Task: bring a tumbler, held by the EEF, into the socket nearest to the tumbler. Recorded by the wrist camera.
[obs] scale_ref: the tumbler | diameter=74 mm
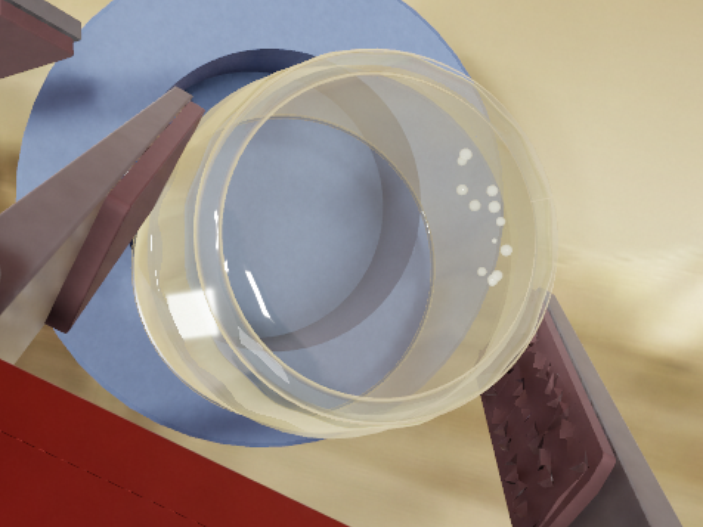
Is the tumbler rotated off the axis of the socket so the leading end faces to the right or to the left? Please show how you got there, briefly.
Leading end at [288, 265]
50 mm back along its center line: [335, 250]
If it were straight, that would be at [345, 273]
The difference has a component of 9.4 px to the left
At about 5.18 px/mm, that's 9.4 / 5.18 = 1.8 mm
Its back end leans asin(1.8 / 50) = 2° that way, so its leading end points to the right
Answer: right
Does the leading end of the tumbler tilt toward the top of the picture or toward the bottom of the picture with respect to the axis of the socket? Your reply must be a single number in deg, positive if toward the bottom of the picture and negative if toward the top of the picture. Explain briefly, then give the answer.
Leading end at [288, 265]
50 mm back along its center line: [335, 250]
If it were straight, that would be at [345, 273]
The difference has a component of 23.2 px toward the top of the picture
At about 5.37 px/mm, that's 23.2 / 5.37 = 4.3 mm
Its back end leans asin(4.3 / 50) = 5° that way, so its leading end points toward the bottom of the picture
Answer: 5
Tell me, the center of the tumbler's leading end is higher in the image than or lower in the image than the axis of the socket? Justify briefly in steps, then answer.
Leading end at [288, 265], socket at [278, 200]
Gap along the axis ≈ 10.1 mm
Pushed straight in, it lands at [280, 264]
Its miss has a component of 63.9 px toward the bottom of the picture
Scale that way ≈ 3.97 px/mm
Offset = 63.9 / 3.97 = 16.1 mm
Answer: lower
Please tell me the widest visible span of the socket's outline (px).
304
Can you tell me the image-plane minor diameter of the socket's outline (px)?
296
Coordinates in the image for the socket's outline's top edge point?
[278, 48]
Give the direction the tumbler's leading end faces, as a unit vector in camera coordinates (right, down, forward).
[-0.23, 0.08, 0.97]
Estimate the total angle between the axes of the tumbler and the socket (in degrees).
5
